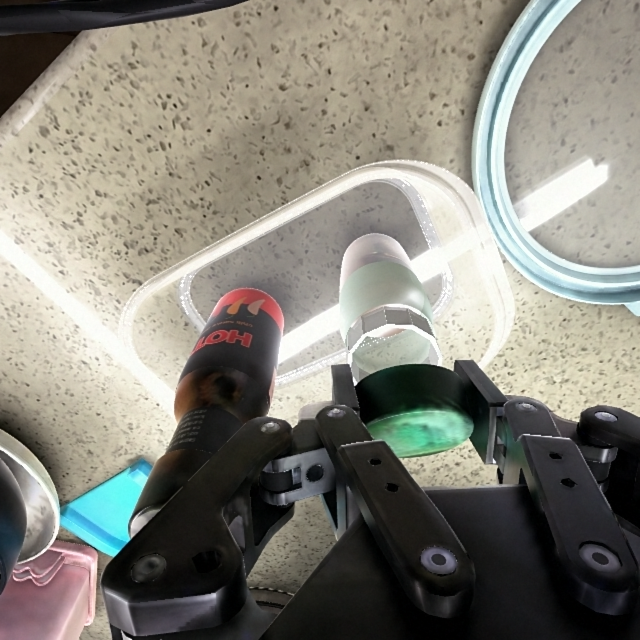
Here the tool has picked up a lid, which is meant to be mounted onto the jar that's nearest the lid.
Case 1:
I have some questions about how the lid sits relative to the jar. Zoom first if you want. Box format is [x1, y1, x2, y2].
[310, 290, 500, 480]
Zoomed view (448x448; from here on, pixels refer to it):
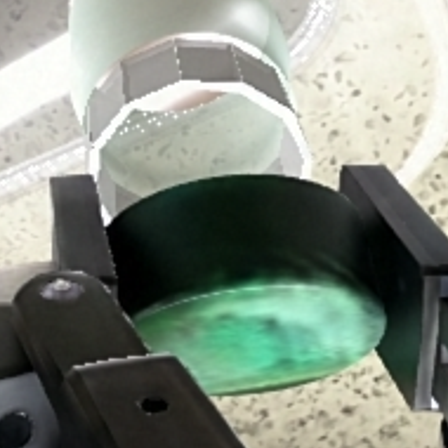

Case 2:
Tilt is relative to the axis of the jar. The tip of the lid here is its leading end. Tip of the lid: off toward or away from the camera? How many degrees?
Toward, 23°

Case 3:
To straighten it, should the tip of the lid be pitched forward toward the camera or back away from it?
The tip should be pitched back away from the camera.
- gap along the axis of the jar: 8 mm
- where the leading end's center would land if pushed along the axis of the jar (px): x=218, y=210
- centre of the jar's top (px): x=198, y=177
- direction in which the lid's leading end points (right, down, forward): [-0.03, -0.79, 0.62]
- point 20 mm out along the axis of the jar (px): x=215, y=257

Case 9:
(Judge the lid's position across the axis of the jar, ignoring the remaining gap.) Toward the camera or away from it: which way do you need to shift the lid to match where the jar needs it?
Toward
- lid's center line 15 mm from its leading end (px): x=241, y=333

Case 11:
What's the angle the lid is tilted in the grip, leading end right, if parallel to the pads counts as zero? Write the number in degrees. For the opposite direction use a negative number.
0
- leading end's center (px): x=226, y=242
